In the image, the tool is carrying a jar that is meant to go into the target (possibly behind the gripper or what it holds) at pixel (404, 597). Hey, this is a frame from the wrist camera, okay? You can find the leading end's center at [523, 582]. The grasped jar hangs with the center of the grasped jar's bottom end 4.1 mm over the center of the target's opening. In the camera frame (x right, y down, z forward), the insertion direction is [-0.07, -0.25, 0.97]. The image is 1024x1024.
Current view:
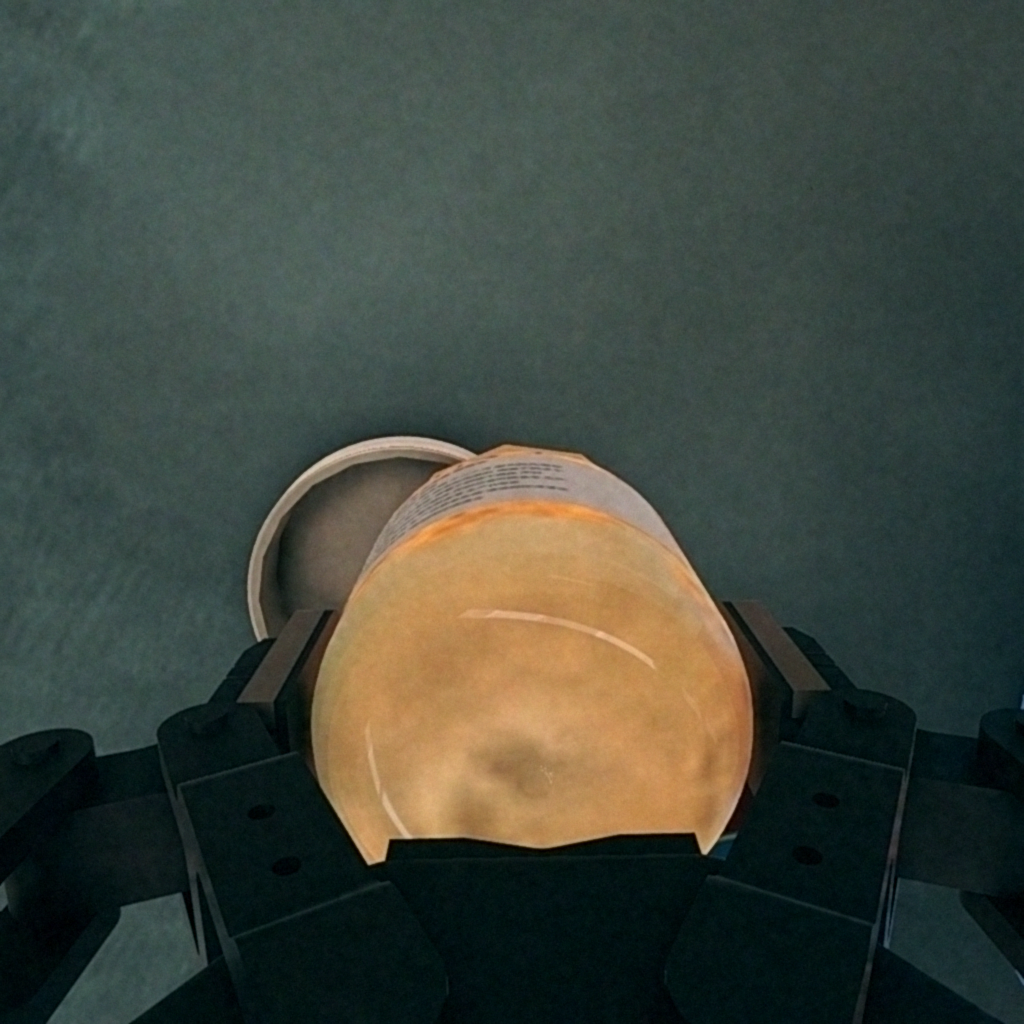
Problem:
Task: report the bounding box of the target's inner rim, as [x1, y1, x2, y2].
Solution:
[259, 457, 544, 724]
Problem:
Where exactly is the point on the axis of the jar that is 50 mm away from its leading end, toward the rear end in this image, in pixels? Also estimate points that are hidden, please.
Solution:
[529, 688]
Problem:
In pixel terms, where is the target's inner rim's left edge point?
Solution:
[260, 606]
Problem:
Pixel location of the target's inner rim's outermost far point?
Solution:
[414, 725]
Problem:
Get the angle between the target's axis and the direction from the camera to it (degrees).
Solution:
20 deg
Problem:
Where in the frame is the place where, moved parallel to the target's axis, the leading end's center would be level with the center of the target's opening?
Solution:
[522, 576]
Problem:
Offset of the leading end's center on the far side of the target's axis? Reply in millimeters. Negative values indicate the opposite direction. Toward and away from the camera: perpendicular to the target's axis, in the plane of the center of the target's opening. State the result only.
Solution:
-3.1
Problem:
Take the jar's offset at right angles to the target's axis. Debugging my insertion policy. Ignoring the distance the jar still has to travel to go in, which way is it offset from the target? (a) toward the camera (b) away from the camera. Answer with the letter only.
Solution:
a
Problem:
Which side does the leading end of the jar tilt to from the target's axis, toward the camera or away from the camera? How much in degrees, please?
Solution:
Toward, 1 deg
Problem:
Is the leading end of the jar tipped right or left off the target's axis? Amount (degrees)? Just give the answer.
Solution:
Right, 4 deg
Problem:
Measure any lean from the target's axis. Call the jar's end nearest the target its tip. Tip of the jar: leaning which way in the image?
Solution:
Right
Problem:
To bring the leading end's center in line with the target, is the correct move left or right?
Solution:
Left
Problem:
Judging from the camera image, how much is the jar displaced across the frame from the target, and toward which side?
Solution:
27.0 mm toward the right
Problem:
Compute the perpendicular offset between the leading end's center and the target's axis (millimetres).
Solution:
27.2 mm
